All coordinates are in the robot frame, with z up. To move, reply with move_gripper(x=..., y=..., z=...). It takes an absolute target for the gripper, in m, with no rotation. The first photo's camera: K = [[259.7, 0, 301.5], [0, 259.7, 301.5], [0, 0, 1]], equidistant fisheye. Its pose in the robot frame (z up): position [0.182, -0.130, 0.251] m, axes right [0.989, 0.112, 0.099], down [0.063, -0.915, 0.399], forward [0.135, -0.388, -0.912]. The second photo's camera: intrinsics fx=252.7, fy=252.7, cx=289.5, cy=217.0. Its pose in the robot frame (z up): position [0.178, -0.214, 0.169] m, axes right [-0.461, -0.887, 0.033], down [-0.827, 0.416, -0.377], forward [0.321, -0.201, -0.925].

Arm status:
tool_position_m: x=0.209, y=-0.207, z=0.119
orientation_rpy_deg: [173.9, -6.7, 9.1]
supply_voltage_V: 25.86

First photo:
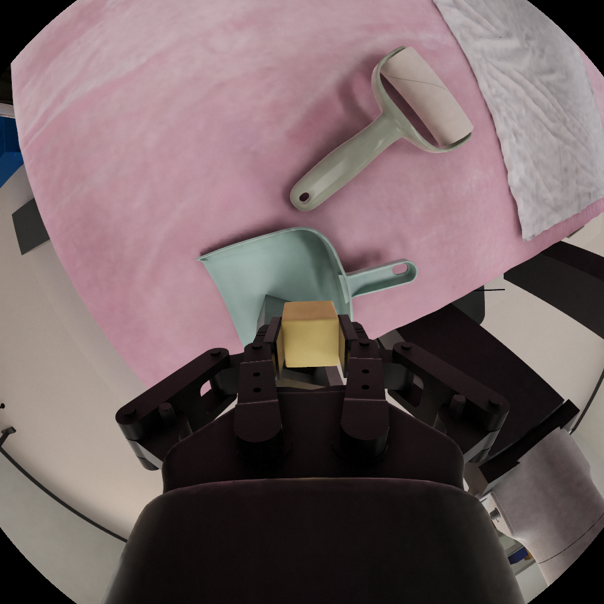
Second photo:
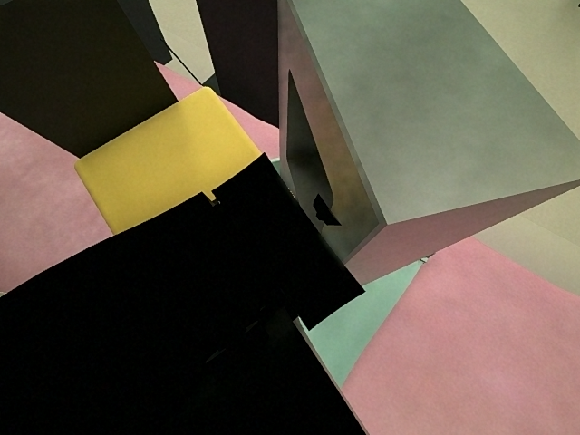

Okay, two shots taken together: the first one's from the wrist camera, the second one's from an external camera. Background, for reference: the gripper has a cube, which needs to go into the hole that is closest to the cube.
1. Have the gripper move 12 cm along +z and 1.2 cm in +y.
move_gripper(x=0.209, y=-0.195, z=0.239)

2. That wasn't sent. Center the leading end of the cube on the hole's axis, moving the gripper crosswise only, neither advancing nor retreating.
move_gripper(x=0.207, y=-0.206, z=0.118)

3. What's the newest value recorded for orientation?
[173.9, -6.7, 9.1]
